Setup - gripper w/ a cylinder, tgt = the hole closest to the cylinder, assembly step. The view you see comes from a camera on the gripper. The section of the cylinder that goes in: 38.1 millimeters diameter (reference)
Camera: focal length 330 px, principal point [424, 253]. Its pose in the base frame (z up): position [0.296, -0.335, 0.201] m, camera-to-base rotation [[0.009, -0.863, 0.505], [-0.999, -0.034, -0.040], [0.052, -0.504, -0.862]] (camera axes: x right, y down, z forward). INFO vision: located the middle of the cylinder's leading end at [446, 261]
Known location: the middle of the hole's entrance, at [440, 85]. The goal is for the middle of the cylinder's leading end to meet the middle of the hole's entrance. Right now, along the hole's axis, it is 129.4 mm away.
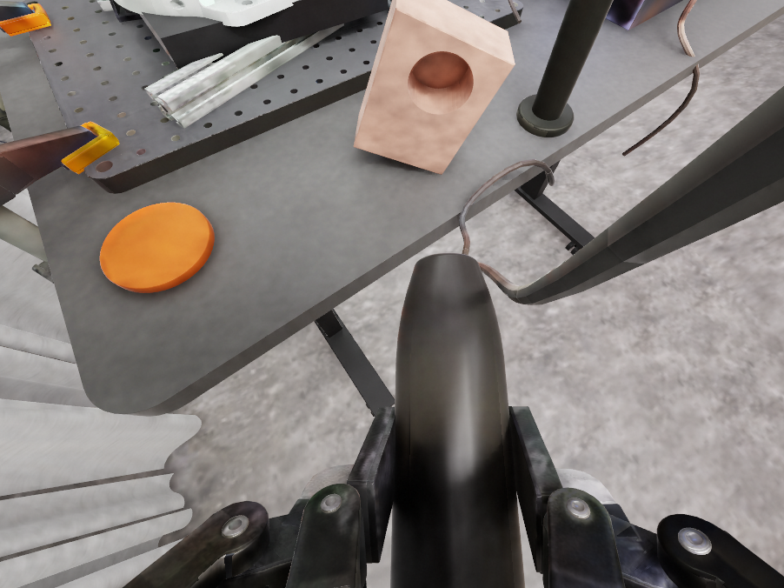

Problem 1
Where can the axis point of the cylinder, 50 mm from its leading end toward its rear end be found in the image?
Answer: [449, 397]
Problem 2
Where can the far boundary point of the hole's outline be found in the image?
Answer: [441, 114]
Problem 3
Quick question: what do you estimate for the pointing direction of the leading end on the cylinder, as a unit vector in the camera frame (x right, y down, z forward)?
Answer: [0.00, -0.93, 0.36]
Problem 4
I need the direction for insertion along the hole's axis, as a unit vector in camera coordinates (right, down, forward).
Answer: [0.01, -0.86, 0.50]
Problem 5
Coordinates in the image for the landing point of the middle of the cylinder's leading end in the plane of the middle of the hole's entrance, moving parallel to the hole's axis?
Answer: [441, 73]
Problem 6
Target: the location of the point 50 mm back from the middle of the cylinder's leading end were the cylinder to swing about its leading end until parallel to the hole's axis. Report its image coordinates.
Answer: [450, 396]
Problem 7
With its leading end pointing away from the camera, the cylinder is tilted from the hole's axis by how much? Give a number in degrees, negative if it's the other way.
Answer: -10
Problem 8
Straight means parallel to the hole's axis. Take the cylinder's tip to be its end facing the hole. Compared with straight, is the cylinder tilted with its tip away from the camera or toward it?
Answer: It's tilted with its tip toward the camera.
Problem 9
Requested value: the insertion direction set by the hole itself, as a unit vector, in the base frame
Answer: [1.00, 0.00, 0.00]
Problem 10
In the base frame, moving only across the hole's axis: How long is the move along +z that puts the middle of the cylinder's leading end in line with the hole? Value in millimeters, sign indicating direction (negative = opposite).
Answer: -7.8
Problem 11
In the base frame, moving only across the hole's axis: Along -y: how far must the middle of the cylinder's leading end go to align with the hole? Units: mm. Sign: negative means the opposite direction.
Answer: 0.4
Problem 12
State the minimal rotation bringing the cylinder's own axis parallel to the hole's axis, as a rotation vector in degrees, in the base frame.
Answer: [0, 9, -1]
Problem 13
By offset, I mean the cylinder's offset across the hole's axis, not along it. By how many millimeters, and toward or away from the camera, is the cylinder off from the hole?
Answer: 7.8 mm toward the camera.
